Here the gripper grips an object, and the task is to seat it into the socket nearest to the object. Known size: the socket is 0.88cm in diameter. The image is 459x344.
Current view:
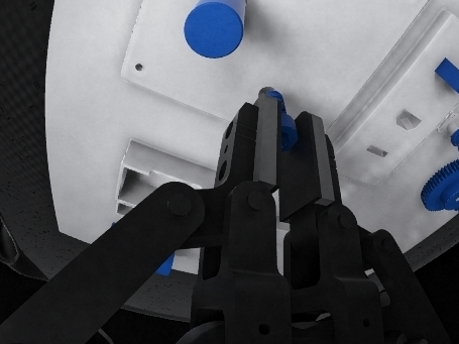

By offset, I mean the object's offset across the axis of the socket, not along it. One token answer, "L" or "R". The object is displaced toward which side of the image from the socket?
R

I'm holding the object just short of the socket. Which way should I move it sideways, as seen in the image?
Left.

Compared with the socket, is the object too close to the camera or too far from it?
Too close
